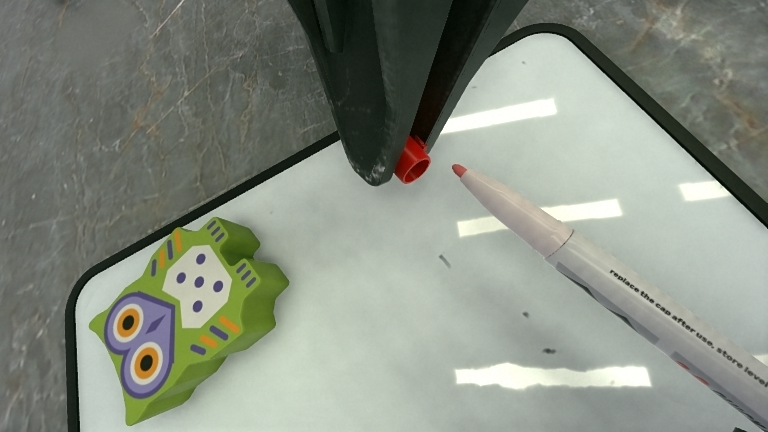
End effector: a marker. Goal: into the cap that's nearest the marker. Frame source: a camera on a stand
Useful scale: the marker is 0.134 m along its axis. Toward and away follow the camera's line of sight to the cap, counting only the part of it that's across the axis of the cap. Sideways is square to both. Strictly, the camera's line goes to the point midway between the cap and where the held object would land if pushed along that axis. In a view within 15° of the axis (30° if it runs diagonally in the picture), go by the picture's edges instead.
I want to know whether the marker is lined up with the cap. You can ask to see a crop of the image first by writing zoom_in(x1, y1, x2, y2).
zoom_in(390, 90, 590, 290)
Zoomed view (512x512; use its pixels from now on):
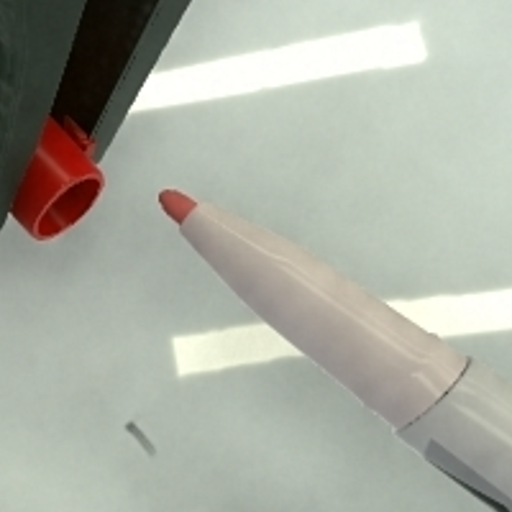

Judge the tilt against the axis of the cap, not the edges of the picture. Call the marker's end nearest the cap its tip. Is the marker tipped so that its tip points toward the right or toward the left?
Its tip points toward the left.

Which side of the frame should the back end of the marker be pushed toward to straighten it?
Left

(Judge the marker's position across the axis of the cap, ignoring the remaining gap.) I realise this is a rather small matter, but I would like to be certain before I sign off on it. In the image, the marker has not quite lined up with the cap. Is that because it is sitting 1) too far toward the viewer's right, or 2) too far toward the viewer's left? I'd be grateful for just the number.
1

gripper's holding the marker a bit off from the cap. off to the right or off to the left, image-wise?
to the right
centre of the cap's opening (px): (68, 207)
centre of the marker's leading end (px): (160, 193)
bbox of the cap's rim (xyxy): [37, 177, 99, 236]
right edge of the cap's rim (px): (98, 179)
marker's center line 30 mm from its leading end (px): (404, 374)
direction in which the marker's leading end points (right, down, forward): [-0.71, -0.64, 0.30]
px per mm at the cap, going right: 9.1
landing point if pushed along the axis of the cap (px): (128, 160)
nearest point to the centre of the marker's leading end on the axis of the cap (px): (99, 241)
